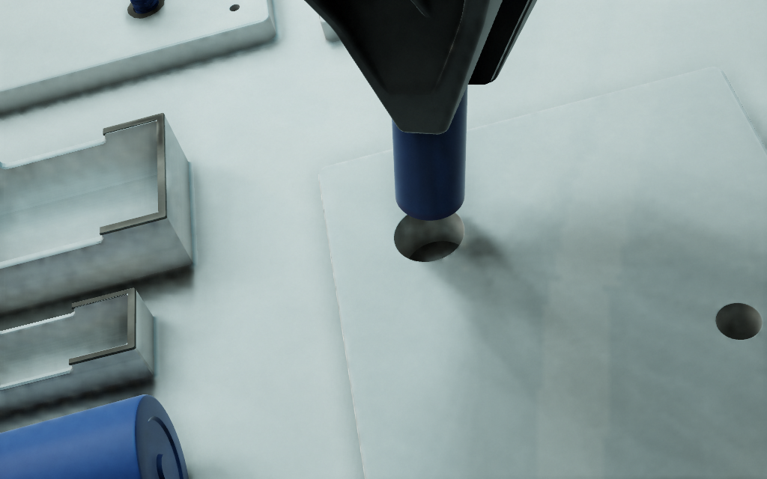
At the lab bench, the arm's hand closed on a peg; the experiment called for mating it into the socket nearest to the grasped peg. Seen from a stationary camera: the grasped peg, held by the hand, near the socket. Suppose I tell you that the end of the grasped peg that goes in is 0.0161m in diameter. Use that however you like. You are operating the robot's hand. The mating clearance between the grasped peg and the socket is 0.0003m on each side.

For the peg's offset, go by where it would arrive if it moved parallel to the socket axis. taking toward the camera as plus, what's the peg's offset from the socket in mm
-1.4 mm
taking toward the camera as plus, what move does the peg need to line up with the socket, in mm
+1.4 mm
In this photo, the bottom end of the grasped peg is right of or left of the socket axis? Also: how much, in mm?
right, 2.5 mm
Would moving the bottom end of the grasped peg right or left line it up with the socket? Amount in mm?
left, 2.5 mm
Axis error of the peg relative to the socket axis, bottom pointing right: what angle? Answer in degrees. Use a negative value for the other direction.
-10
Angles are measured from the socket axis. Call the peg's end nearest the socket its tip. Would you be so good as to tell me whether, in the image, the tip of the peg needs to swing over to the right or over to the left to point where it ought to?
It needs to swing 10° over to the right.
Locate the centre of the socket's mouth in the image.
(428, 233)
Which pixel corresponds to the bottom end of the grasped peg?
(429, 195)
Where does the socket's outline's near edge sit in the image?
(436, 260)
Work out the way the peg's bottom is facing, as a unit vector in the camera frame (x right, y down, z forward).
[0.04, 0.65, 0.76]
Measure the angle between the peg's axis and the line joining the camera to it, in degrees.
43 degrees
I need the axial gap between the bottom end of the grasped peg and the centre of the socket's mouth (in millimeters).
11.1 mm
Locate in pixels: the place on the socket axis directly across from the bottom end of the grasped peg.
(420, 203)
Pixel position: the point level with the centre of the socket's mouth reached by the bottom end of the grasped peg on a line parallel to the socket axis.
(437, 226)
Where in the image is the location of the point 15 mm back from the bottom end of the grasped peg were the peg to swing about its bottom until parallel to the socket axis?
(418, 151)
